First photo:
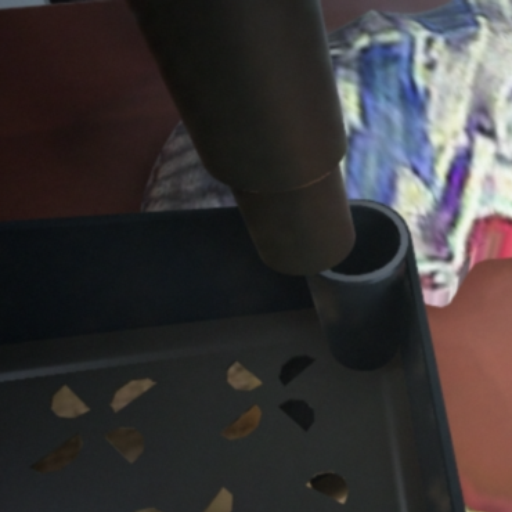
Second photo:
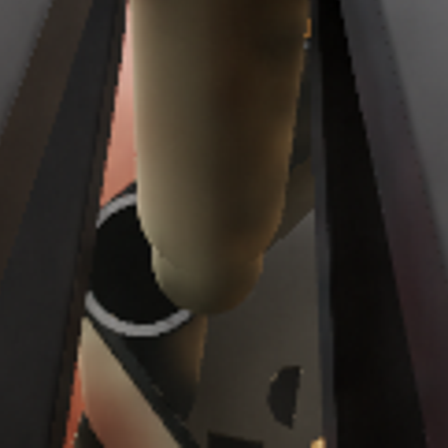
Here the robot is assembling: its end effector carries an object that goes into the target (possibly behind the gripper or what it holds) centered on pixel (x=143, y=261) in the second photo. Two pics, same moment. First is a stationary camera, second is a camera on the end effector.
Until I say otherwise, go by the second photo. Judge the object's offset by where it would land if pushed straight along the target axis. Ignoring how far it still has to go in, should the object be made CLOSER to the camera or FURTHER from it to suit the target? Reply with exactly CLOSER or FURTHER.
FURTHER
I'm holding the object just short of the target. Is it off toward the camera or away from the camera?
It's off toward the camera.
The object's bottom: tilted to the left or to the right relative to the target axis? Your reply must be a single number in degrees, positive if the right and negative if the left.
1
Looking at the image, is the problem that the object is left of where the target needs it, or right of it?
It's right of it.
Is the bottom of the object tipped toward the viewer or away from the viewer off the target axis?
Away
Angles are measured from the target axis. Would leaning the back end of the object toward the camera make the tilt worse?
Yes
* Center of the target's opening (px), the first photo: [354, 238]
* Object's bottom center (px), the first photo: [308, 242]
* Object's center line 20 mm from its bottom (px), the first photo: [270, 127]
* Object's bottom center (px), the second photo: [207, 254]
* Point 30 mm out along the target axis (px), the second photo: [147, 126]
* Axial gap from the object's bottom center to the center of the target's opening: 6 mm
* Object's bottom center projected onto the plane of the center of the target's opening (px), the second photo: [205, 278]
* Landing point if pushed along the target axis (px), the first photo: [313, 265]
